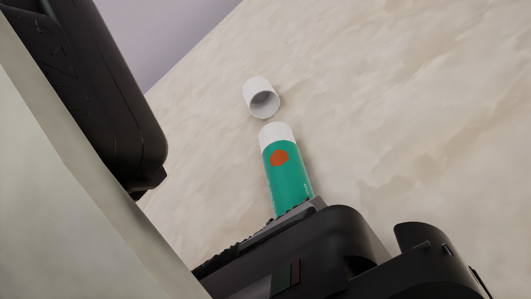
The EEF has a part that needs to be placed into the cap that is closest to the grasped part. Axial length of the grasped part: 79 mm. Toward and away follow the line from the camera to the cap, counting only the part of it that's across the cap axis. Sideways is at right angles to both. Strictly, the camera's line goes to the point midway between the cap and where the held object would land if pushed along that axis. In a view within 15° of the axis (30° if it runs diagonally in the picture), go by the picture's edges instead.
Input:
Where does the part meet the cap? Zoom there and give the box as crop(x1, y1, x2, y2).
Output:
crop(200, 60, 390, 250)
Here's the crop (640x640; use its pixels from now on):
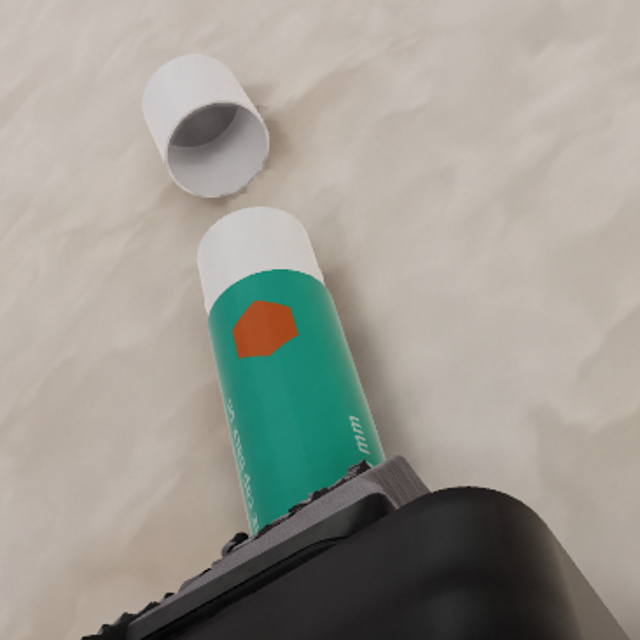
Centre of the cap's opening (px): [217, 149]
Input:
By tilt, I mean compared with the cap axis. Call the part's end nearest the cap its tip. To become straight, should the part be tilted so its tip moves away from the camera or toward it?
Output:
It should be tilted so its tip moves away from the camera.
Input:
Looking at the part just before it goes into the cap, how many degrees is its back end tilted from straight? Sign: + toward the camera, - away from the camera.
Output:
-5°
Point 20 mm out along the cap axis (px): [246, 203]
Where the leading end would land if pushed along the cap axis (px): [201, 153]
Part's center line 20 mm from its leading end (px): [276, 337]
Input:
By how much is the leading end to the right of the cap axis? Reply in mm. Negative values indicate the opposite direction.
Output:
-2.8
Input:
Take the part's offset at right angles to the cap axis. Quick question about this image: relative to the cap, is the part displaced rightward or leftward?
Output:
It's displaced leftward.
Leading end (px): [252, 250]
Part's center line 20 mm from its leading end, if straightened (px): [289, 321]
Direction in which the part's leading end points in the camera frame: [-0.15, -0.66, 0.74]
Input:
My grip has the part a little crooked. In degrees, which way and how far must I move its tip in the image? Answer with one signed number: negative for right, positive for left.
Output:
8°
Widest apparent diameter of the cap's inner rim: 103 px
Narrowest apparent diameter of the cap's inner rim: 87 px
